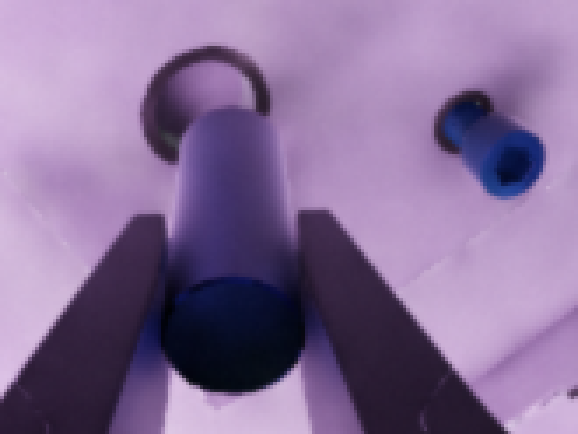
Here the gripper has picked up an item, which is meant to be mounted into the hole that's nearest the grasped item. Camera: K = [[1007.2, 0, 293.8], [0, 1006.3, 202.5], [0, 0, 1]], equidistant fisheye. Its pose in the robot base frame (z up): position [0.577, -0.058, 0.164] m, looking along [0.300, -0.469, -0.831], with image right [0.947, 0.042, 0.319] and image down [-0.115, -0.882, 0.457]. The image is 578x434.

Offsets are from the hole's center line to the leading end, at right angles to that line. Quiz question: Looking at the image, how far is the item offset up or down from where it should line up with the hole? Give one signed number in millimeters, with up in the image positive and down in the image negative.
-1.5 mm
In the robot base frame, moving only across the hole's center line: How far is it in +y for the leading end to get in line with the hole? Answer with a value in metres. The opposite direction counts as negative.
0.0015
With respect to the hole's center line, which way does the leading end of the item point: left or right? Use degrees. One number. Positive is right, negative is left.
15
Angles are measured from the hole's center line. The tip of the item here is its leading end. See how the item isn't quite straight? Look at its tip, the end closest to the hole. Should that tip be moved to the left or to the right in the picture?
Left
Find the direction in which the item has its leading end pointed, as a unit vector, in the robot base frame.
[0.26, -0.01, -0.96]
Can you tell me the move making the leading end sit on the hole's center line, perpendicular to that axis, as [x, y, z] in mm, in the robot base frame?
[-0.6, 1.5, 0.0]
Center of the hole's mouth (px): (206, 110)
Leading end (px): (232, 153)
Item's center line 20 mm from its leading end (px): (232, 214)
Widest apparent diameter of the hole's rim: 105 px
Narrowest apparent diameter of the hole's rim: 91 px
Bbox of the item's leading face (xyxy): [179, 104, 284, 200]
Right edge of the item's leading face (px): (284, 151)
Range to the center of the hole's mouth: 16.6 cm
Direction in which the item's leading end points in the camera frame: [-0.06, -0.46, 0.89]
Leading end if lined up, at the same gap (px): (228, 144)
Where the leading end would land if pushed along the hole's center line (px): (209, 118)
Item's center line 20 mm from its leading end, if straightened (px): (271, 214)
